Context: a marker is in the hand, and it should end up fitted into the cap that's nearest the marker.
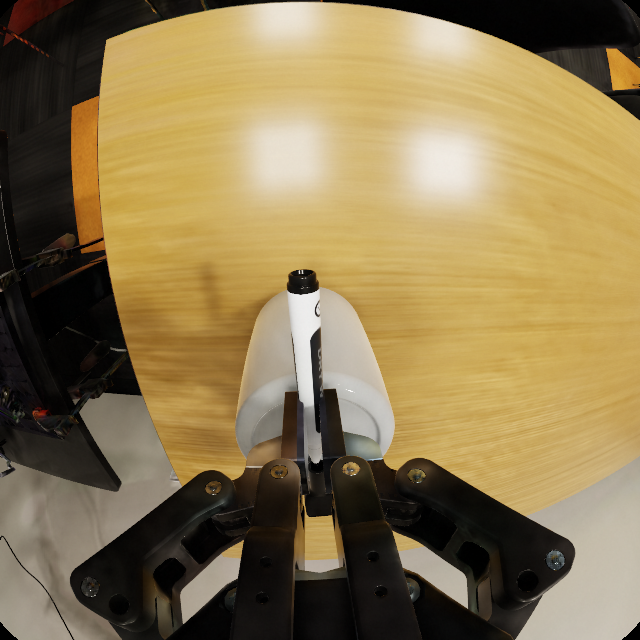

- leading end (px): (316,465)
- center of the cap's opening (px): (317,465)
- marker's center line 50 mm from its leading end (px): (310,387)
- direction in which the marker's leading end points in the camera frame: [0.04, 0.90, 0.44]
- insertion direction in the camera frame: [0.05, 0.92, 0.40]
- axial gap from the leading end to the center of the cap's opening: 3 mm
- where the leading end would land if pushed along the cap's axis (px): (316,468)
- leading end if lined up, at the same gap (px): (316,462)
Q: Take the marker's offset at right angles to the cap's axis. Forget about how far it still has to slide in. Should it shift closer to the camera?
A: No
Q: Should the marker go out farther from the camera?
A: Yes
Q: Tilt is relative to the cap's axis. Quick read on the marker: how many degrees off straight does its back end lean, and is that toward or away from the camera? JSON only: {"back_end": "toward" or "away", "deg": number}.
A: {"back_end": "toward", "deg": 2.5}
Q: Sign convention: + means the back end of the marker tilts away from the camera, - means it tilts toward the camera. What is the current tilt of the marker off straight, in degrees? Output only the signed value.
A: -2.5
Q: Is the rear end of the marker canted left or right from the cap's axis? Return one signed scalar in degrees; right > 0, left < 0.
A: 0.5
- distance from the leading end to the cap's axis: 2 mm
